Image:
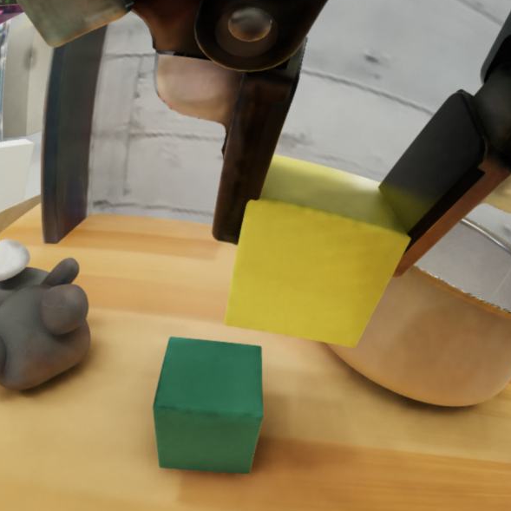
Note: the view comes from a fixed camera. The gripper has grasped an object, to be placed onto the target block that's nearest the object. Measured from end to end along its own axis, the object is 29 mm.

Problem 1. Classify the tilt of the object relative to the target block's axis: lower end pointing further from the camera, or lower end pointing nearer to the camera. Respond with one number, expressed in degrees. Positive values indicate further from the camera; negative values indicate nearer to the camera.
+5.1
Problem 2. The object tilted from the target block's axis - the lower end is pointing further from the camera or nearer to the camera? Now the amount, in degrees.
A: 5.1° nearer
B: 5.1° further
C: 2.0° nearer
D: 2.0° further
B
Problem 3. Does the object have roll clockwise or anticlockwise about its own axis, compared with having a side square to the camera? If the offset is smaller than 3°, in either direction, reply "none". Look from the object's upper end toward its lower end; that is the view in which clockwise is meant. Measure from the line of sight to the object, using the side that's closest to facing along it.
Anticlockwise
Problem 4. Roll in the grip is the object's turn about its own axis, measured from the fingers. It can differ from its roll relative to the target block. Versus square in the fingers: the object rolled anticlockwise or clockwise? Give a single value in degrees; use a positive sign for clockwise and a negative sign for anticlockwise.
+1.8
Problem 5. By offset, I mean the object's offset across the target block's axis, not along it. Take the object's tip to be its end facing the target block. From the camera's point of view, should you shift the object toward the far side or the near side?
The near side
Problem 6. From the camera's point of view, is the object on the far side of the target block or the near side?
The far side
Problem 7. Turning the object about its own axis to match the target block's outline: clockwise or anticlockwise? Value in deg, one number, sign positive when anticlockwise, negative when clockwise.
+2.6
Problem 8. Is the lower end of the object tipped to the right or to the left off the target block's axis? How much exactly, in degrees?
1.1° left
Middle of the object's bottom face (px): (291,297)
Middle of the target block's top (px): (211,372)
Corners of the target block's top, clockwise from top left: (169,335), (262,344), (264,417), (151,407)
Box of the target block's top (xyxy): [151, 335, 264, 417]
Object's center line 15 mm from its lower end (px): (308,244)
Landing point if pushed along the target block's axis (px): (269,380)
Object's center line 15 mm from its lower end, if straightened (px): (307,241)
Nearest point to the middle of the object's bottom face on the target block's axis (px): (222,286)
